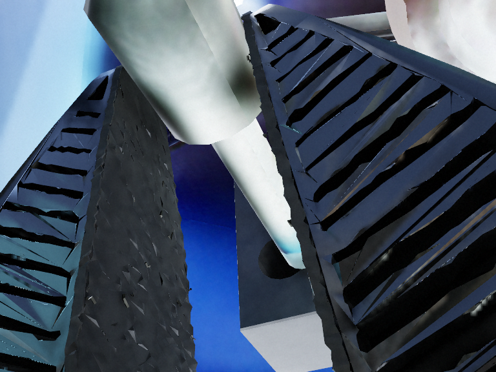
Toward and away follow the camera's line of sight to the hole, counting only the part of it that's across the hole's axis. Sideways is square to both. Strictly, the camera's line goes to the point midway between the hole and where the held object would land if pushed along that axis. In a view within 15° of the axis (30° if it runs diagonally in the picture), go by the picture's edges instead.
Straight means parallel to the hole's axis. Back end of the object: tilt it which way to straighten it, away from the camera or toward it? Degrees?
Away from the camera, 4.7°

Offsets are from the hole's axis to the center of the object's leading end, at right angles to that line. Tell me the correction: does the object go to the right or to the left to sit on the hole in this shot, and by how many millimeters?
To the left, 5 millimeters

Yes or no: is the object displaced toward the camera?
Yes

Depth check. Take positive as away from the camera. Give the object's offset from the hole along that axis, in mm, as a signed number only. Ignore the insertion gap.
-4

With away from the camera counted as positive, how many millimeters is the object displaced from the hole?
-4 mm
